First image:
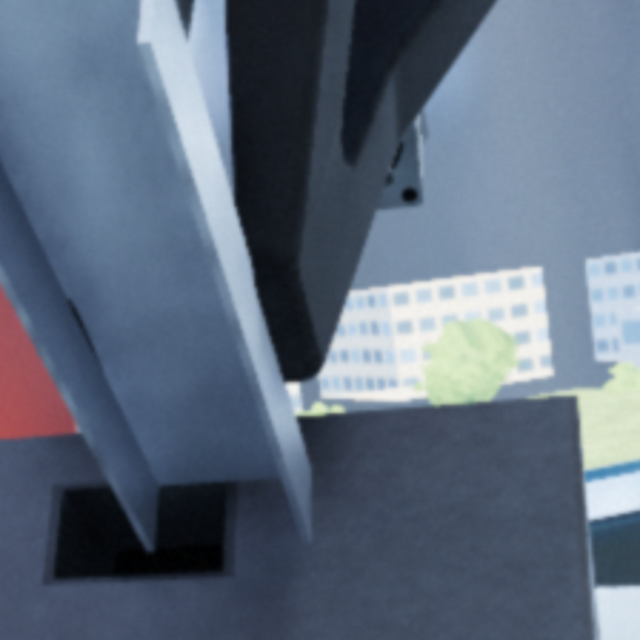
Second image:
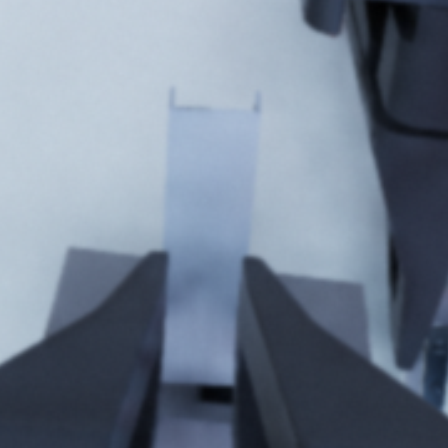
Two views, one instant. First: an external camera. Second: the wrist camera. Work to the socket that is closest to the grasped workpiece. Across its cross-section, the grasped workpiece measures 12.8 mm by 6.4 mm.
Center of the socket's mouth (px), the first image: [139, 529]
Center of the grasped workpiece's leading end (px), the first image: [229, 510]
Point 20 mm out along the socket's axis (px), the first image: [50, 420]
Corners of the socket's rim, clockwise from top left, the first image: [62, 489], [227, 478], [222, 571], [53, 579]
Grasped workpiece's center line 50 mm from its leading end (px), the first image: [29, 26]
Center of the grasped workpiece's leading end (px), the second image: [197, 370]
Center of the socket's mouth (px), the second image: [244, 390]
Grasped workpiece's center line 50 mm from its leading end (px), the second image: [214, 105]
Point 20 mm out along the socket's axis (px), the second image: [262, 291]
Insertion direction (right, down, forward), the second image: [-0.10, 0.87, 0.49]
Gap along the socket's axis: 2.9 mm
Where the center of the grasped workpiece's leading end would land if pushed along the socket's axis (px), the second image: [195, 384]
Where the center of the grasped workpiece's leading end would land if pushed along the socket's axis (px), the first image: [238, 524]
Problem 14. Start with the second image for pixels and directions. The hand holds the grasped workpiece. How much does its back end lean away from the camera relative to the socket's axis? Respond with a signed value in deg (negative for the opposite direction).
-5
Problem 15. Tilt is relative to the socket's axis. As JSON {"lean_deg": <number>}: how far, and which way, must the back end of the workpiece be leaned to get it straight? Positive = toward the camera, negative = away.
{"lean_deg": -5}
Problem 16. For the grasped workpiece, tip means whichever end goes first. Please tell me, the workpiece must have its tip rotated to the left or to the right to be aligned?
To the left.
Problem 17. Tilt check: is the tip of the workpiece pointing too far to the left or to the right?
right
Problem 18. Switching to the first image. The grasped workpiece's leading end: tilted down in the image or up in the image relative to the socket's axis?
Down
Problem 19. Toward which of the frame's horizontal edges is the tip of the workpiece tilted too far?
Toward the bottom edge
